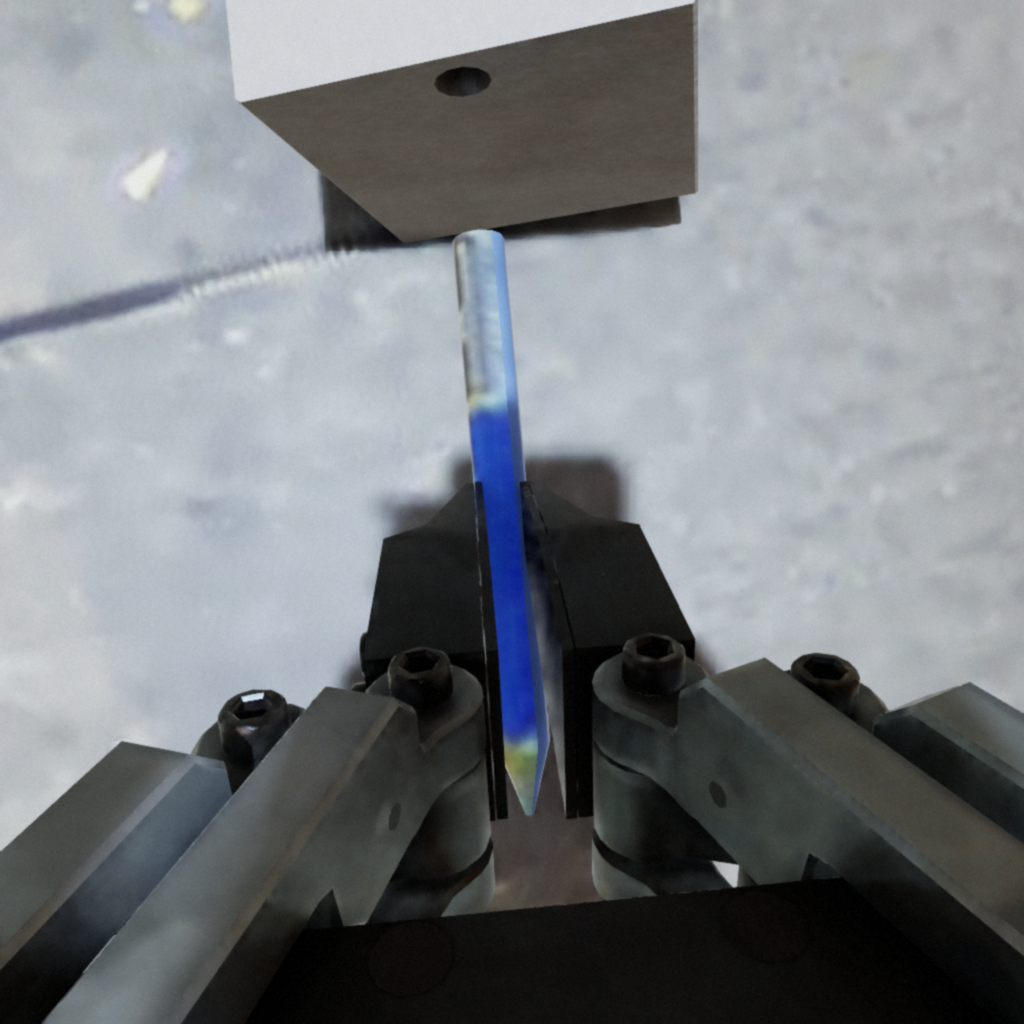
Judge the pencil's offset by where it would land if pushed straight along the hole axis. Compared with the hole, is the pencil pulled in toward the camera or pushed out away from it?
Pushed out
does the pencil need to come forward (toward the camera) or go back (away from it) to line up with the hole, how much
forward, 1.8 mm
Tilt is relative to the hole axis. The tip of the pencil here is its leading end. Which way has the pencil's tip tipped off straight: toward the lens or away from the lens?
Away from the lens, by 3.8°.
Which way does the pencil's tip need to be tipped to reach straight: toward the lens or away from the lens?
Toward the lens, by 3.8°.
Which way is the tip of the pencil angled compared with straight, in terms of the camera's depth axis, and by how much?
Away from the camera, 3.8°
